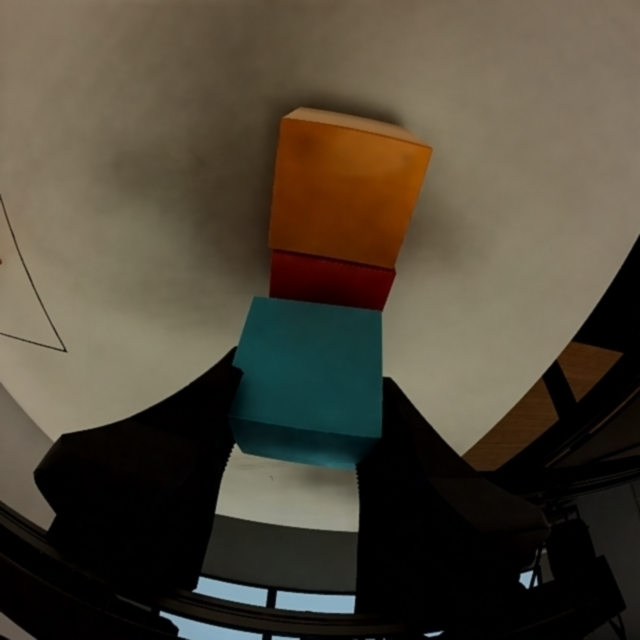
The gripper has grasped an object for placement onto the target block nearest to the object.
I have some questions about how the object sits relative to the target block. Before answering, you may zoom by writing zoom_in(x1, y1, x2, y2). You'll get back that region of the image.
zoom_in(180, 170, 530, 520)
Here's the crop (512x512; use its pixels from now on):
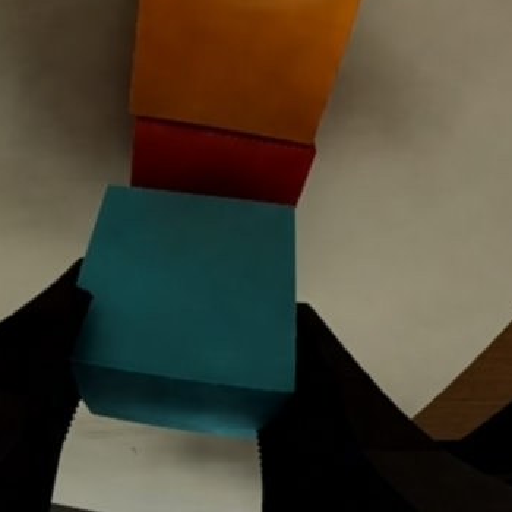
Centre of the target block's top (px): (212, 205)
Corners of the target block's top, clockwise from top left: (133, 119), (318, 150), (273, 273), (125, 250)
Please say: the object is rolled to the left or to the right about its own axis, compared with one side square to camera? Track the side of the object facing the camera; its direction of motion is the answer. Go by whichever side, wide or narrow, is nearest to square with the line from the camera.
Left
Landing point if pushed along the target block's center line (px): (197, 231)
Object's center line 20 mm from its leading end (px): (185, 322)
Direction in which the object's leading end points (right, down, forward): [0.11, -0.78, 0.62]
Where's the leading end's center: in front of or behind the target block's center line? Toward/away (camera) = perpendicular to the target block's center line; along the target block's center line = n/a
Behind
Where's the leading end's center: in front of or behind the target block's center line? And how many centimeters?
0.89 cm behind
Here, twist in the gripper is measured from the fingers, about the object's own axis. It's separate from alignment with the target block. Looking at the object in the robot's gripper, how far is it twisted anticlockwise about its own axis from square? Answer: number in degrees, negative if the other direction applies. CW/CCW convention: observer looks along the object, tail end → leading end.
9
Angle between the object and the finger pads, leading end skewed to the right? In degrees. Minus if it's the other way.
-1
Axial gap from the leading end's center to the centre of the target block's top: 0.58 cm
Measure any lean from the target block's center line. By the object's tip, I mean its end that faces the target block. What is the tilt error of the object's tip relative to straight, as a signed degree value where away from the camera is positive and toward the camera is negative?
-10°
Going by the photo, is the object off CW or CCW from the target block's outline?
It's off 5° CCW.
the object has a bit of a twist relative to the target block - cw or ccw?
ccw
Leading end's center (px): (195, 248)
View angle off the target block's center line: 40°
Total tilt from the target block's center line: 10°
